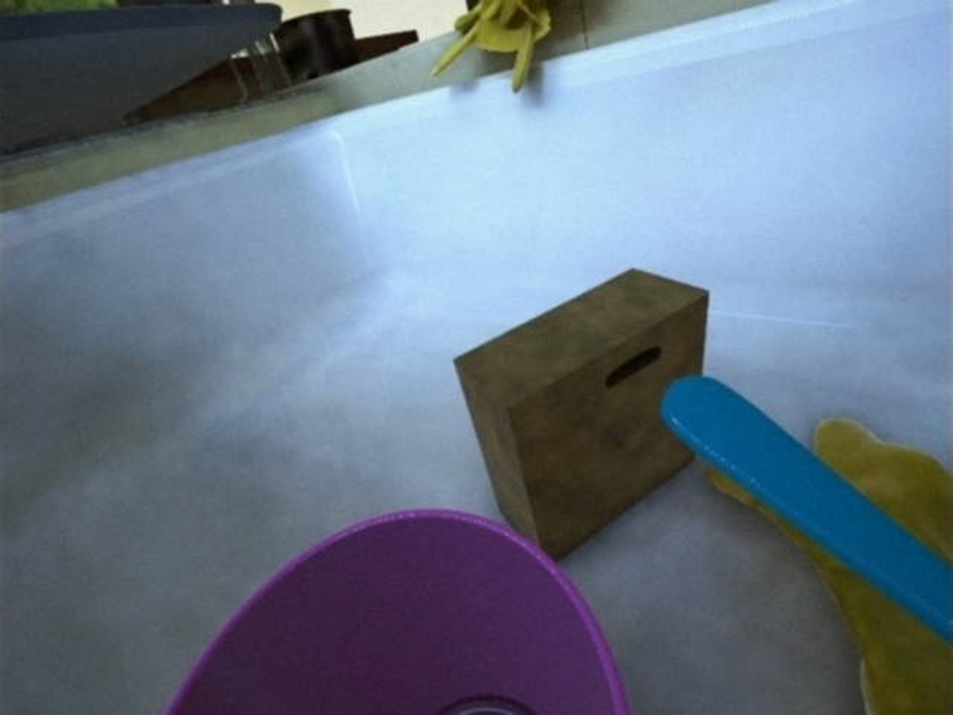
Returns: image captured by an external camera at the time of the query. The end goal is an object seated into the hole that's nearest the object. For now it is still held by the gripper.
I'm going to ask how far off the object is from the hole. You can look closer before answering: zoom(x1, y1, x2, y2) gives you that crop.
zoom(443, 180, 953, 690)
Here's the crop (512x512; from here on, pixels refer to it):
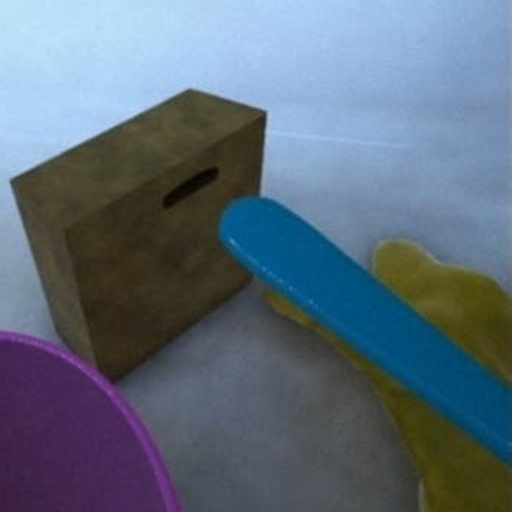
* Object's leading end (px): (230, 206)
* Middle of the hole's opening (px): (191, 186)
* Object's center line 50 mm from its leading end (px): (412, 346)
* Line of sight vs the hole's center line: 56°
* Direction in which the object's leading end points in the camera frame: [-0.56, -0.60, 0.57]
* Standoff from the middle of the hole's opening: 0.0149 m
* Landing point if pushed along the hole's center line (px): (190, 185)
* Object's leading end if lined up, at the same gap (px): (230, 206)
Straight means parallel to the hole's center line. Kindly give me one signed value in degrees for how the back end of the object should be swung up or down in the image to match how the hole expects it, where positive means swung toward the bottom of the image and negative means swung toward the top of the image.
-10°
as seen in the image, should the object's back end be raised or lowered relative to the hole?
it should be raised.
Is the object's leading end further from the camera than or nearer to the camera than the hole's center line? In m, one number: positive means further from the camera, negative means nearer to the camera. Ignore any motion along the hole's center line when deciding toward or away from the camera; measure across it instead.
-0.0004
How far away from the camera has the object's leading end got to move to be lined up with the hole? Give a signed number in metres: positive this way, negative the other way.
0.0004
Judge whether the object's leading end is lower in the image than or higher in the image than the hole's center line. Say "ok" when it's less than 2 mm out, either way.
ok
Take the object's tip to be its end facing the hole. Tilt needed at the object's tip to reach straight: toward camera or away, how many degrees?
Away, 14°
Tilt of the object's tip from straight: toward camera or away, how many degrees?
Toward, 14°
